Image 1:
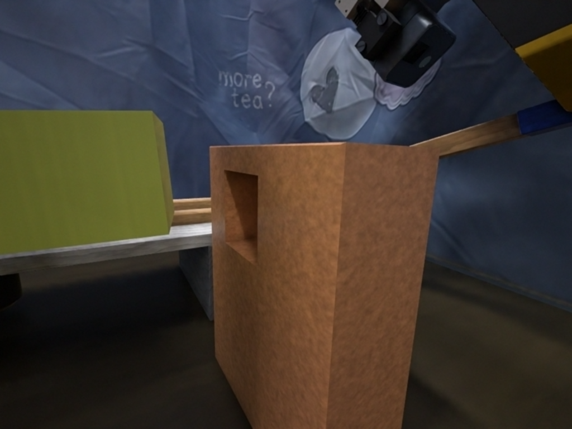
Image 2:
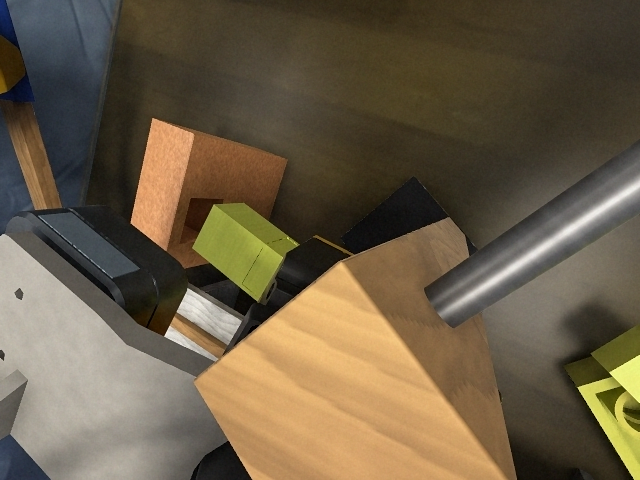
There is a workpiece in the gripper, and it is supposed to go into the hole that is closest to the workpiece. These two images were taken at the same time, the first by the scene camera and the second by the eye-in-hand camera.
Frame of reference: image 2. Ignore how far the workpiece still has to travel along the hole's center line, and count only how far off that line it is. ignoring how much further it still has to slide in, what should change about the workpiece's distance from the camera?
make it farther

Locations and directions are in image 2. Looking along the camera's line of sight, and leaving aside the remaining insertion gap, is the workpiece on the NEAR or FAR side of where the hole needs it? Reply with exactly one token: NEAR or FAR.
NEAR

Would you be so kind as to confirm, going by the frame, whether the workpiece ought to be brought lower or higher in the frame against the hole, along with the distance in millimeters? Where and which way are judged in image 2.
Lower, 2.4 mm

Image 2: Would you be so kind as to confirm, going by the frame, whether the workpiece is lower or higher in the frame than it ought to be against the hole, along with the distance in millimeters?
Higher, 2.4 mm

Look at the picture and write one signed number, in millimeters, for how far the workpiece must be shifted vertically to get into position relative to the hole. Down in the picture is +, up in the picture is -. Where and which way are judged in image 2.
+2.4 mm

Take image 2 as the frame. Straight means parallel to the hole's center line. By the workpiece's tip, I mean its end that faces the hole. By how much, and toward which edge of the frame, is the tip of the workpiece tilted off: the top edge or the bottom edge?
11° toward the top edge

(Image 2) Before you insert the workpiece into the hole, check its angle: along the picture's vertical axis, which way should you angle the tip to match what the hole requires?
Down

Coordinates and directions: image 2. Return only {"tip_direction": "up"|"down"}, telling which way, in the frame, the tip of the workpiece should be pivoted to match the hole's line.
{"tip_direction": "down"}

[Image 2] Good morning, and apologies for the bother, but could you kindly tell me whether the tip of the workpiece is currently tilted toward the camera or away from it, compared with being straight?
Toward

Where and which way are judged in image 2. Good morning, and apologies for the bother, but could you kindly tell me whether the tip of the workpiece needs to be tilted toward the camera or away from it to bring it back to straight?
Away

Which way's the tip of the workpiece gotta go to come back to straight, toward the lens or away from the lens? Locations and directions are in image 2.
Away
